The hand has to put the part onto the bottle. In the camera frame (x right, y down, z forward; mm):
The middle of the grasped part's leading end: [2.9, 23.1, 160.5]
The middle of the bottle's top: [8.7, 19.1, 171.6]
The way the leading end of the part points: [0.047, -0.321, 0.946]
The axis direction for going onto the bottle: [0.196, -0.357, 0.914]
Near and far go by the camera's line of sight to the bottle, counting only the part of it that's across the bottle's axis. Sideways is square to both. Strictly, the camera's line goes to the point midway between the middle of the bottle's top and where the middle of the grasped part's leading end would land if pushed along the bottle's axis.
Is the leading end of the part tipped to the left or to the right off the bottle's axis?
Left

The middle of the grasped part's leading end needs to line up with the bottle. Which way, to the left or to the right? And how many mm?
Right, 3 mm

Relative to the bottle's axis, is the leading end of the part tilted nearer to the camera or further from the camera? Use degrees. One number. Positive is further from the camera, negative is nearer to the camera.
5
